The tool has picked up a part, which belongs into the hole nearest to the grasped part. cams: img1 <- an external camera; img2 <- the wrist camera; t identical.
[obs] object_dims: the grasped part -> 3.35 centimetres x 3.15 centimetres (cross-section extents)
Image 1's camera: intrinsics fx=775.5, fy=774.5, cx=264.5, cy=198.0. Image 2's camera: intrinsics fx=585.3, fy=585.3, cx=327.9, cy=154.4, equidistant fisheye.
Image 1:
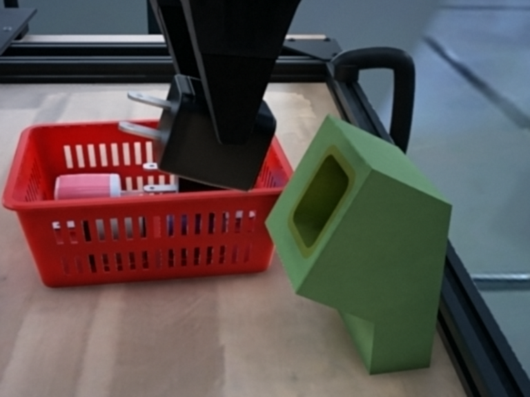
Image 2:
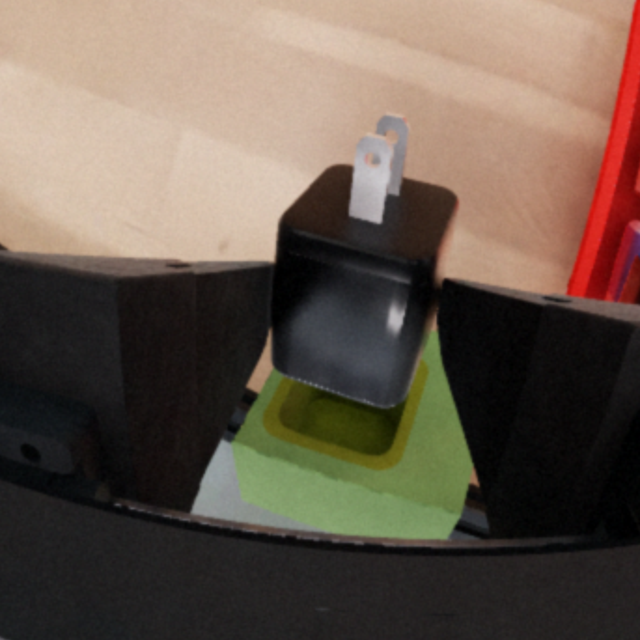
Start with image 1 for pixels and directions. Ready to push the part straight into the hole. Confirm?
No. Tilt the part's back end 9 degrees up in the image and 2 degrees towards the camera, pivoting on its leading end. Move the part 10.6 mm down in the image and 0.5 mm away from the camera. Then push it straight in.
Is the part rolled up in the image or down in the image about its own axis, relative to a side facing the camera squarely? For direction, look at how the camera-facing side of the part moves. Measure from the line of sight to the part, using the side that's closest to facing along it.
down
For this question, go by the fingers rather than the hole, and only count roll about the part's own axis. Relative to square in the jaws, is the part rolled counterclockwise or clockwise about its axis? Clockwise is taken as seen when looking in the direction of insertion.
clockwise
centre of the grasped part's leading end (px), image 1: (259, 145)
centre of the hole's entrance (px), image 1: (319, 200)
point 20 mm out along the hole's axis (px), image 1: (278, 182)
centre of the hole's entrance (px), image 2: (349, 394)
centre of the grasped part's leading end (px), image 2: (354, 351)
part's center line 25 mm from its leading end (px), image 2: (367, 263)
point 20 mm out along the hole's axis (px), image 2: (354, 352)
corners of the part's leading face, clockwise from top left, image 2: (320, 297), (430, 328), (396, 416), (267, 374)
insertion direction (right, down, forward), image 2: [-0.04, 0.84, 0.54]
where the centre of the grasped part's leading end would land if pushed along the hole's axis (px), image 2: (345, 425)
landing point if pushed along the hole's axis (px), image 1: (330, 177)
